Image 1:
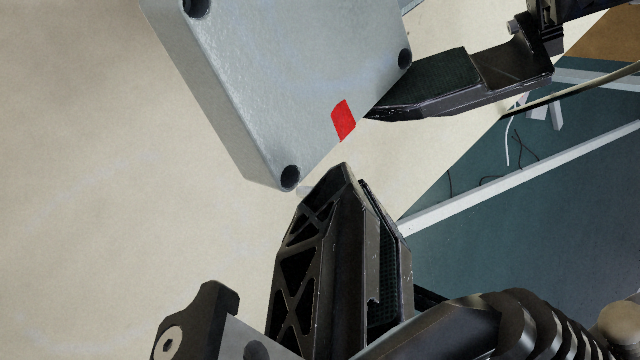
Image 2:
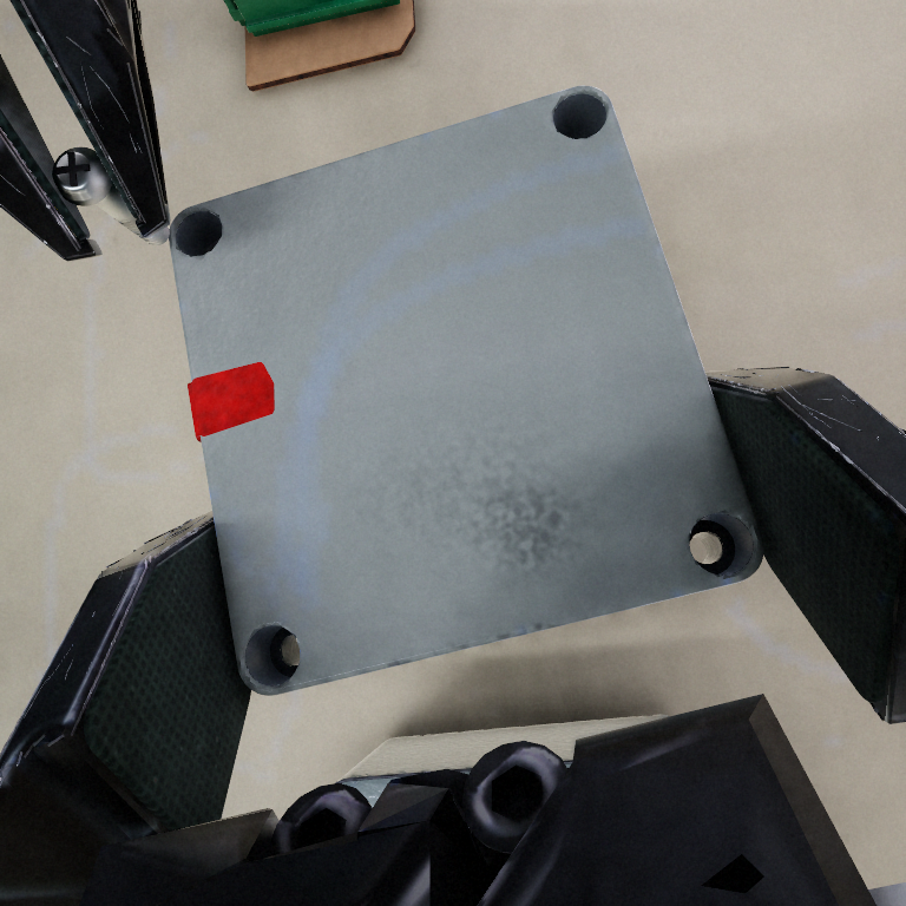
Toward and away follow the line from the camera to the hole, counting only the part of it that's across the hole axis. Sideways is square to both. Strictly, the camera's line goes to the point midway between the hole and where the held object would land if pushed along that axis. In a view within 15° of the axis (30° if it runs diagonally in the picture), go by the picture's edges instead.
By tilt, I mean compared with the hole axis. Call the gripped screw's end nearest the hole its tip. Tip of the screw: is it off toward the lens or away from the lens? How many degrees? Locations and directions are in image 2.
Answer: Away from the lens, 12.0°
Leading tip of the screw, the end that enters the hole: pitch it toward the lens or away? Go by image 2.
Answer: Toward the lens
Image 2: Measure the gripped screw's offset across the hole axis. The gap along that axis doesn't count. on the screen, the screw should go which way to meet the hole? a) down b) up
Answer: b
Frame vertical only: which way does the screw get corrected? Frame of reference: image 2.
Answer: Toward the top
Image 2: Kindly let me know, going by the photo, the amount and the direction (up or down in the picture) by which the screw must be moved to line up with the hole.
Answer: Up, 4.5 mm
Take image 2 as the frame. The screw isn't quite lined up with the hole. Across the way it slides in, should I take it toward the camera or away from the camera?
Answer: toward
